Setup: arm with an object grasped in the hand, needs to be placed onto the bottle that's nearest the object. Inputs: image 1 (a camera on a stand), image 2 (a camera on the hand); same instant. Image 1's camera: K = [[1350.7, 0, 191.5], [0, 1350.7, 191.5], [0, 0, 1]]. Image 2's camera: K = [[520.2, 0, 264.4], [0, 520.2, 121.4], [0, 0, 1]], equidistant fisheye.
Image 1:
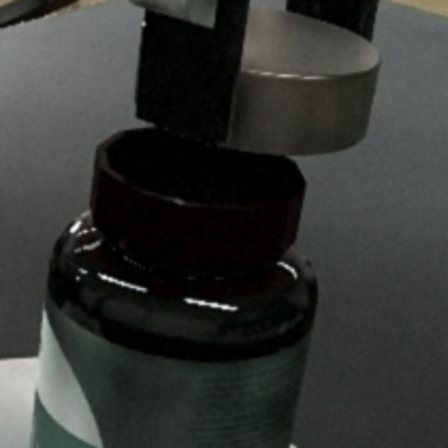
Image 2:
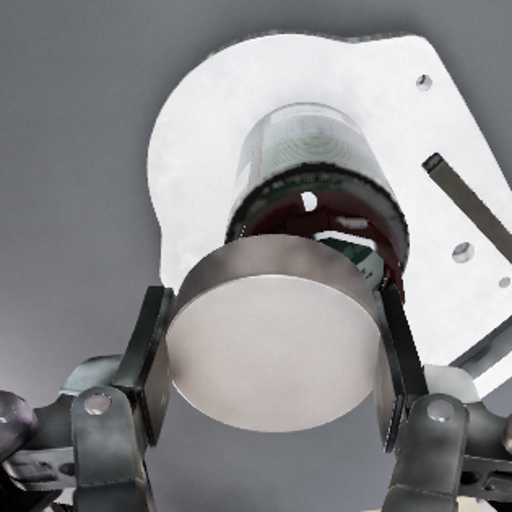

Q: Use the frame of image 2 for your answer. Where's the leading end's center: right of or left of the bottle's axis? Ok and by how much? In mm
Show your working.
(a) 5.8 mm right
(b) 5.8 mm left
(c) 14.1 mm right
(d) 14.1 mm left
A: Leading end at (275, 319), bottle at (324, 302)
Gap along the axis ≈ 10.5 mm
Pushed straight on, it lands at (275, 297)
Its miss has a component of 48.9 px left
Scale that way ≈ 3.47 px/mm
Offset = 48.9 / 3.47 = 14.1 mm
Answer: d
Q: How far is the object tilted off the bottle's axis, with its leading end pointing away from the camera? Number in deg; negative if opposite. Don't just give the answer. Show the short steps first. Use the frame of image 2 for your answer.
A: Leading end at (275, 319)
10 mm back along its center line: (274, 343)
If it were straight, that would be at (275, 343)
The difference has a component of 0.2 px away from the camera
At about 2.89 px/mm, that's 0.2 / 2.89 = 0.1 mm
Its back end leans asin(0.1 / 10) = 1° that way, so its leading end points towards the camera
Answer: -1
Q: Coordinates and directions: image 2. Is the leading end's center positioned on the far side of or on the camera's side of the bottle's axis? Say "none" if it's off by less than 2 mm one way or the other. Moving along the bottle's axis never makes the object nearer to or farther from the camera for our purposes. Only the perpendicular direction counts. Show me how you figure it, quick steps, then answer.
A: Image 2: leading end at (275, 319), bottle at (324, 302)
Image 1: leading end at (250, 111), bottle at (201, 164)
Let g be the gap along the axis, d the offset away from image 2's camera, and s the offset to the right in image 2
s ≈ -14.1 mm
In image 2 it looks 2.9 mm out along the axis: 0.6 g + 0.8 d + 0.06 s = 2.9
In image 1 it looks 13.8 mm out along the axis: 0.93 g + 0.17 d - 0.33 s = 13.8
Solving: g = 10.4 mm, d = -3.1 mm
Answer: Camera's side
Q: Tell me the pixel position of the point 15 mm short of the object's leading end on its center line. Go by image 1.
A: (260, 49)
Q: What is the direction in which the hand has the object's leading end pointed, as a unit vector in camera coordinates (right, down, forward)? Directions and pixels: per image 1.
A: [-0.13, 0.91, 0.38]
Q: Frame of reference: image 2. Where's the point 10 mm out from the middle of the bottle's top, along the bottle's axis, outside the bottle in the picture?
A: (327, 324)
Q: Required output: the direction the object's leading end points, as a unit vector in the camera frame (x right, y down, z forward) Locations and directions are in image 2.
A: [0.03, -0.29, 0.96]
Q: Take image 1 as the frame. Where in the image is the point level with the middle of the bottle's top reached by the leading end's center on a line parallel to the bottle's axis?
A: (243, 153)
